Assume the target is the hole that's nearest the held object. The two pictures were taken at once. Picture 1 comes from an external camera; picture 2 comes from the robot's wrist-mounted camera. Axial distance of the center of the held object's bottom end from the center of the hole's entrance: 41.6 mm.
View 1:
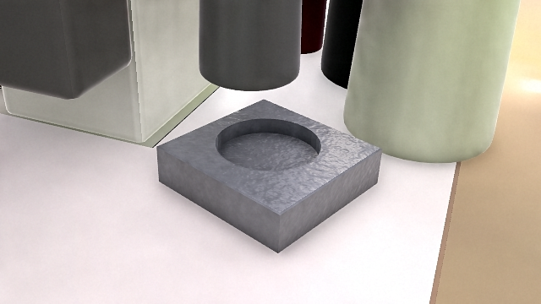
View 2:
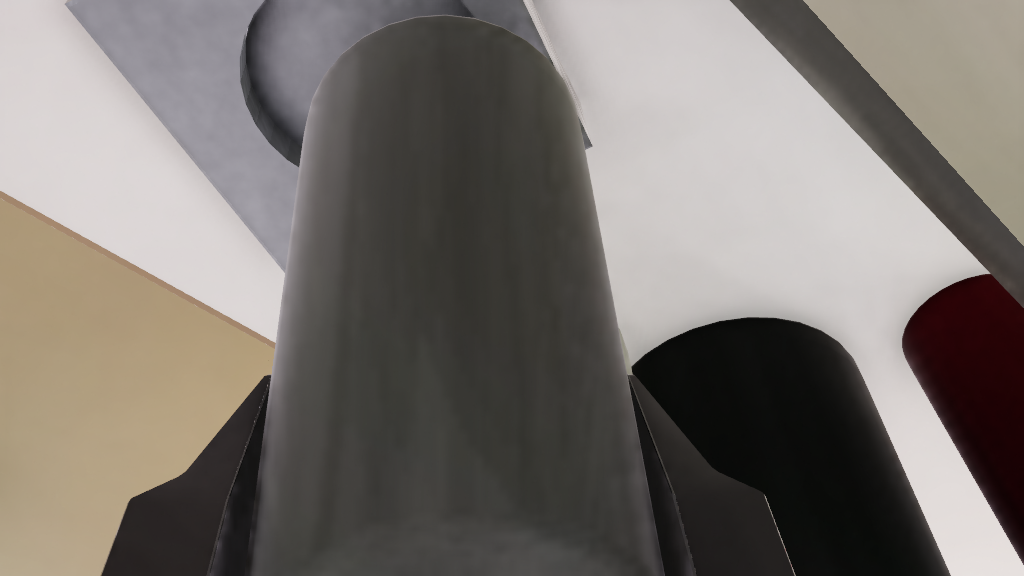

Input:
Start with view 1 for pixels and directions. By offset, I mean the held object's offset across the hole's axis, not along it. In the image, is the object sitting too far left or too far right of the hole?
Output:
Left

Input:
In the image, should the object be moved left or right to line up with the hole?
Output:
Right

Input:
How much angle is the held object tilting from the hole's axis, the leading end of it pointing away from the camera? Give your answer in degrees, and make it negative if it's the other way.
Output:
1

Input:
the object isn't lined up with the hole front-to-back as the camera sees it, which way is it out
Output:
back, away from the camera

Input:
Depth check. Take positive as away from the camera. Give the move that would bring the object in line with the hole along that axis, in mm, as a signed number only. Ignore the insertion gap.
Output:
-15.3
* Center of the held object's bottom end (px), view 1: (249, 71)
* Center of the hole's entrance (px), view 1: (268, 142)
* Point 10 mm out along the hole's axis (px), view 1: (268, 128)
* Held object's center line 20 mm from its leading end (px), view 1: (250, 40)
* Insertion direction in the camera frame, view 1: [-0.04, 0.86, 0.51]
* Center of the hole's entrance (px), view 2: (369, 83)
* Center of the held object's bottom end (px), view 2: (444, 141)
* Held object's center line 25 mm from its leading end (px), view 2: (446, 202)
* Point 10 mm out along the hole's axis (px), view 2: (367, 101)
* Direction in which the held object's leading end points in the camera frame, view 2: [-0.07, -0.63, 0.78]
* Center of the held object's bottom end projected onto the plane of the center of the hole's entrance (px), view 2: (440, 60)
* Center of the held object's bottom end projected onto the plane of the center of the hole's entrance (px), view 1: (248, 130)

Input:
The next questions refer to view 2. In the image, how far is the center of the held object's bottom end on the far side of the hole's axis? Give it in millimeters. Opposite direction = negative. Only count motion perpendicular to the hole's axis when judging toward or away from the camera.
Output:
-7.6

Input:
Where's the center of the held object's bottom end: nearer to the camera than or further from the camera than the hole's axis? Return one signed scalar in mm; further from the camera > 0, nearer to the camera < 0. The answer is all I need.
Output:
-7.6
